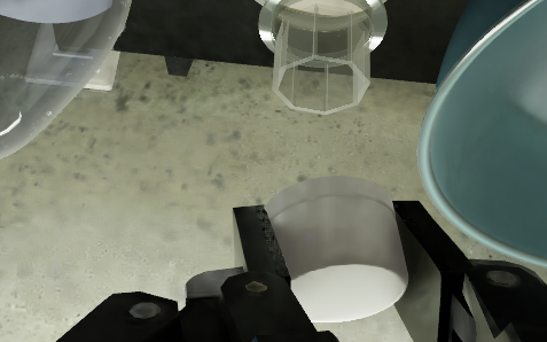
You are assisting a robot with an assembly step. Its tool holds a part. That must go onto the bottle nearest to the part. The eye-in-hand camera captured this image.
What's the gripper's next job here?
Swing the part's back end 9.5° left and 5.0° farther from the camera, pivoting on its leading end. Shift the part 2.0 mm left. Then slide it straight on.
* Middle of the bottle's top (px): [319, 86]
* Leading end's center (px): [325, 214]
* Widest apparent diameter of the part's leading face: 133 px
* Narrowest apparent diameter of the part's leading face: 71 px
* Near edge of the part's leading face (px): [325, 175]
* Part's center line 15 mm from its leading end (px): [336, 273]
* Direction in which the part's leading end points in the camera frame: [-0.02, -0.78, 0.62]
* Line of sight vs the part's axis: 57.4°
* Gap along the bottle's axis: 35.4 mm
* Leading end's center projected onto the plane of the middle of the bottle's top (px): [328, 87]
